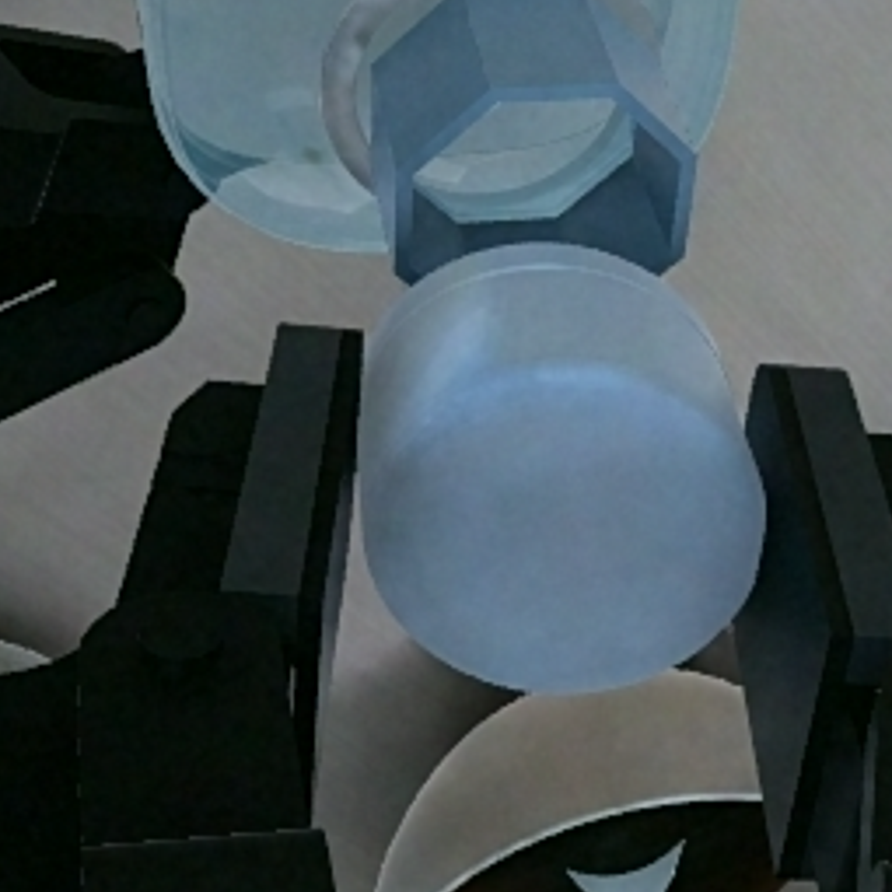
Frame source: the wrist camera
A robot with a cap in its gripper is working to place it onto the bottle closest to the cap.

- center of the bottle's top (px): (544, 216)
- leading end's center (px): (540, 406)
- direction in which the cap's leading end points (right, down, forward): [-0.03, -0.50, 0.86]
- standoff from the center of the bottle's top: 8.9 mm
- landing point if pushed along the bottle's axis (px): (522, 341)
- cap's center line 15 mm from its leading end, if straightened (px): (574, 528)
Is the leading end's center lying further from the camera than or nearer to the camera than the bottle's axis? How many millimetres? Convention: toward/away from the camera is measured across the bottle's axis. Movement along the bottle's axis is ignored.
12.8 mm further
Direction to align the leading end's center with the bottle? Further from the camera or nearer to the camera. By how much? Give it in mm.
12.8 mm nearer
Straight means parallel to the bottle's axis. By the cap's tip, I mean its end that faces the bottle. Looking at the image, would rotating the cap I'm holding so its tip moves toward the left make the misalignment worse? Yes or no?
No
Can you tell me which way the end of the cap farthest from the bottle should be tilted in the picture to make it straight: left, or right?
Right
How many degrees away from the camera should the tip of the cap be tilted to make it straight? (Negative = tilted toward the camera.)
-11°
